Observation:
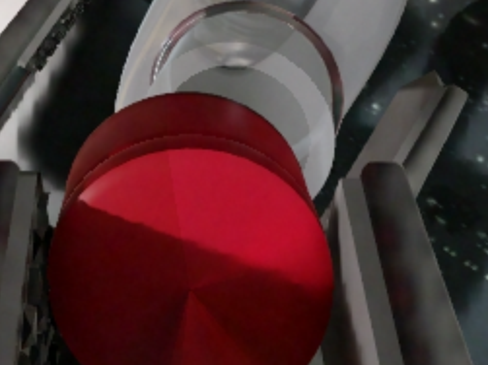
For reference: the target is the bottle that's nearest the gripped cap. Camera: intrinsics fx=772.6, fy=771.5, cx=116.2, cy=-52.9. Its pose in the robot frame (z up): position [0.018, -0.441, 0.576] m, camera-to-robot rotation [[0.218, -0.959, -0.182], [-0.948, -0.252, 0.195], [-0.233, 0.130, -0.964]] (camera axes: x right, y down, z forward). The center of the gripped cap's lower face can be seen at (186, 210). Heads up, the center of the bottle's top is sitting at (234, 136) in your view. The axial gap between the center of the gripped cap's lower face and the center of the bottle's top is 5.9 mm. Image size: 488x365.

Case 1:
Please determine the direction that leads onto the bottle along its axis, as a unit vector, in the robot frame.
[0.00, 0.00, -1.00]
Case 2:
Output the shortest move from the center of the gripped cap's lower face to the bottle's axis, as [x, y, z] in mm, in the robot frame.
[8.7, -3.4, 0.0]
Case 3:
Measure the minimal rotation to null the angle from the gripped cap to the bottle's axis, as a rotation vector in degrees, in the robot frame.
[-9, -3, 0]
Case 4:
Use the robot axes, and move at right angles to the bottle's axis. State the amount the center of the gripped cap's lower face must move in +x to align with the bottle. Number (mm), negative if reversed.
8.7
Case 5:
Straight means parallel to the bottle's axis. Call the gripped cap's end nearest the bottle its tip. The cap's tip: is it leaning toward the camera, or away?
away
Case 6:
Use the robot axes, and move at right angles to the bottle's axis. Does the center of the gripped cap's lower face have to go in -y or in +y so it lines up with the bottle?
-y
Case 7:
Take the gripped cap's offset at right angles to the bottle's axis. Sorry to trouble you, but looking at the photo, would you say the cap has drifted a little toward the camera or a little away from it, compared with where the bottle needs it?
away
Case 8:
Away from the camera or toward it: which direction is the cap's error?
Away from the camera.
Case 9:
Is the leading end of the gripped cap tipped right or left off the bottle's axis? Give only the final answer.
left
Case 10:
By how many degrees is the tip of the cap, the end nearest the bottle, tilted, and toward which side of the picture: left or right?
9° to the left
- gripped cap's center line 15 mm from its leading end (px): (189, 274)
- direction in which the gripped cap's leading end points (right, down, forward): [0.07, -0.12, 0.99]
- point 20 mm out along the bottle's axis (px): (217, 207)
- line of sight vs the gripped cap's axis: 25 deg
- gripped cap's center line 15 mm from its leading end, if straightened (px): (166, 274)
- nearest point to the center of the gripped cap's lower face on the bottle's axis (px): (230, 154)
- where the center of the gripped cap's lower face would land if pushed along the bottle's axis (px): (193, 189)
